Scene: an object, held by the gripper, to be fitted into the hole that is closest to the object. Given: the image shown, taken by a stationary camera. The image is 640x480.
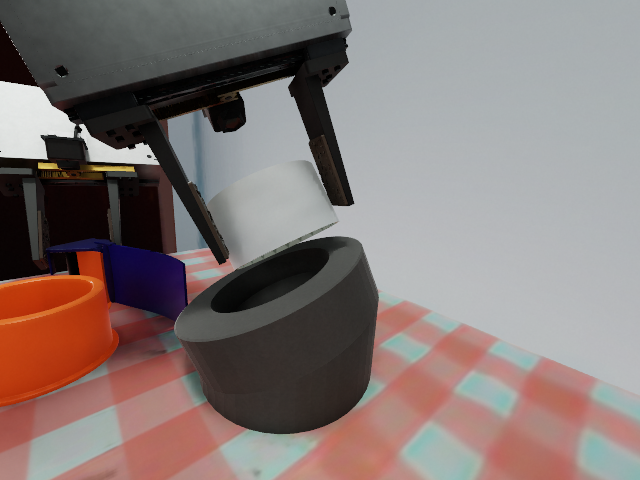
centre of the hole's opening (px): [271, 275]
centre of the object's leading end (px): [288, 245]
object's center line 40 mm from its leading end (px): [264, 195]
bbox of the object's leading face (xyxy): [234, 220, 339, 270]
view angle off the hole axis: 73°
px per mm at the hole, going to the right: 1.5
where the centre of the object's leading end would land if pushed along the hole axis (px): [294, 260]

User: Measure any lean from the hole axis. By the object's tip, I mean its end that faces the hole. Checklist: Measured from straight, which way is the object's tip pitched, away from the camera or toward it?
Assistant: The tip is pitched 15° toward the camera.

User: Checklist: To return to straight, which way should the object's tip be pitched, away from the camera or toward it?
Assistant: The tip should be pitched 15° away from the camera.

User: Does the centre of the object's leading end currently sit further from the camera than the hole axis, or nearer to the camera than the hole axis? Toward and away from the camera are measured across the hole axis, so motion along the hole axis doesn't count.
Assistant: further

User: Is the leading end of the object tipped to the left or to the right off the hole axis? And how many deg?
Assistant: right, 2°

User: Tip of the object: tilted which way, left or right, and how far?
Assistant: 2° to the right
